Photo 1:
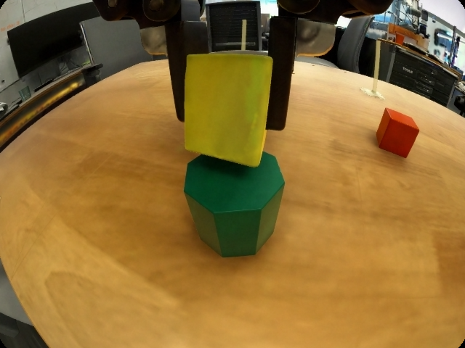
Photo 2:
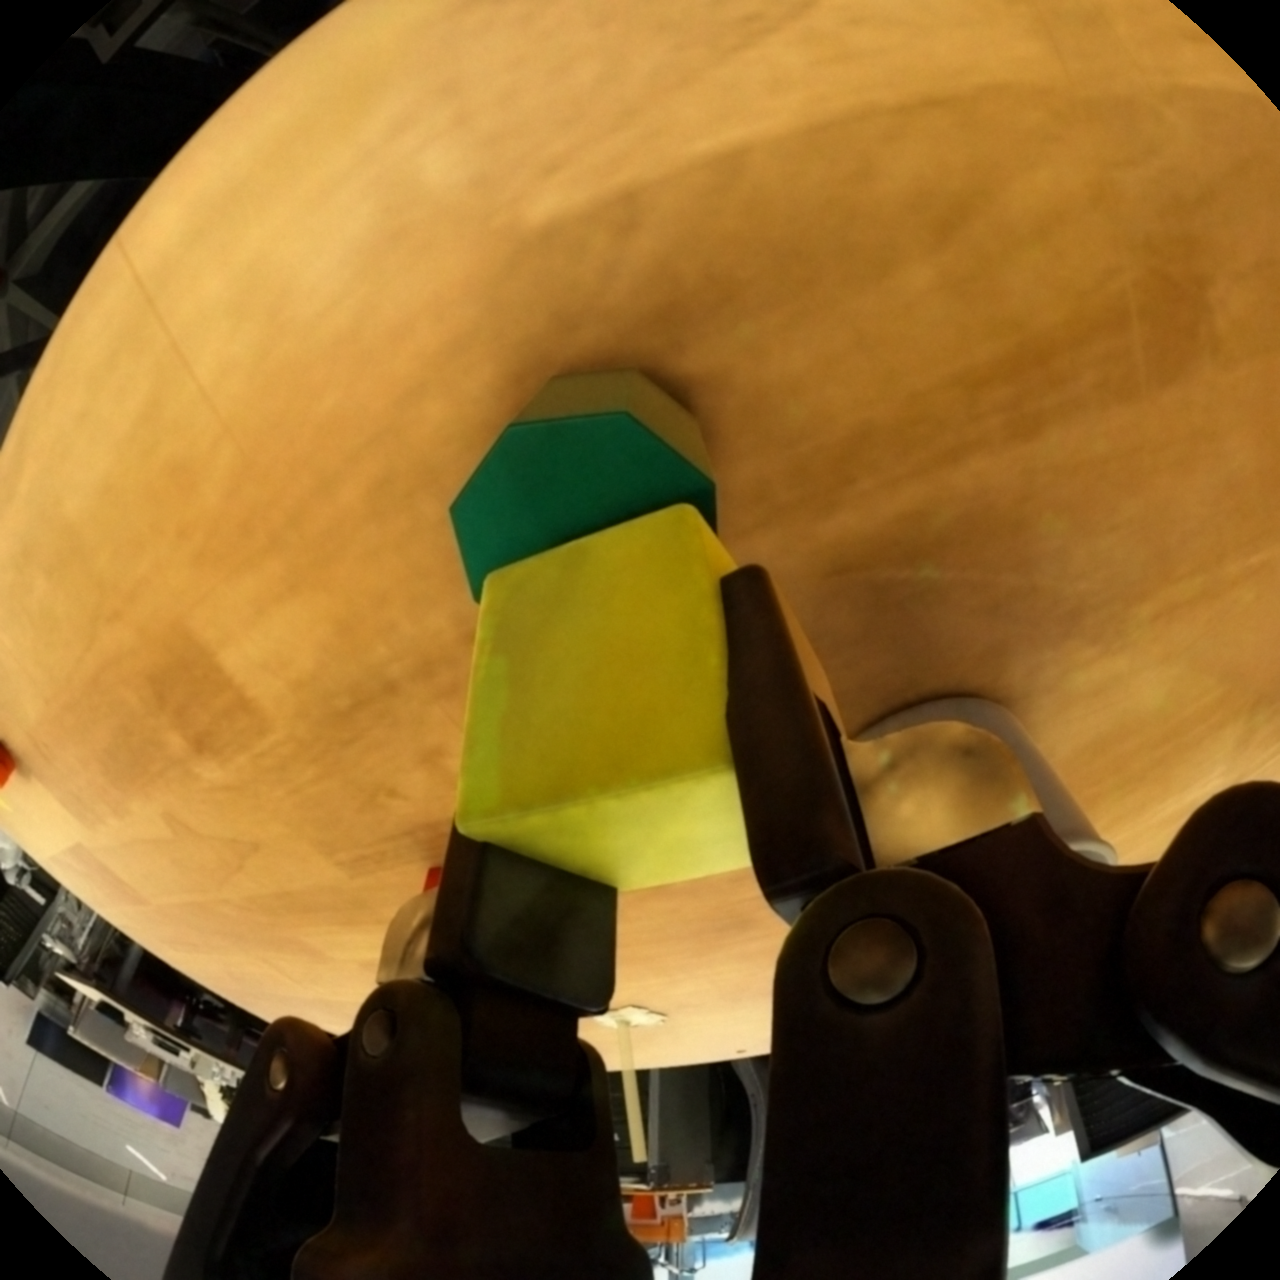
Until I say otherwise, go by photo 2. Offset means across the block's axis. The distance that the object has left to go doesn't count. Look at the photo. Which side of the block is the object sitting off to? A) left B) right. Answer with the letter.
B
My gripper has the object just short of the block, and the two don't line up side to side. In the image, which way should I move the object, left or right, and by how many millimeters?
Left, 9 mm
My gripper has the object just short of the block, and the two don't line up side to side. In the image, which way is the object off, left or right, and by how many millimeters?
Right, 9 mm
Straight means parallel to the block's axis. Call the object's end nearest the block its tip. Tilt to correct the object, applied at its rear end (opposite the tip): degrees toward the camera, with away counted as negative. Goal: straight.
13°
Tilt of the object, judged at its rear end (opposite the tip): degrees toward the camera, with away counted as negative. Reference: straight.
-13°
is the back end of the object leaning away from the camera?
yes
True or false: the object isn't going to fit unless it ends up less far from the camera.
True
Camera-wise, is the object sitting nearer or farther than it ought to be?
farther
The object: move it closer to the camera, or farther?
Closer
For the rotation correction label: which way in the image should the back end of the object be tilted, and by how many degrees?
Left, 7°
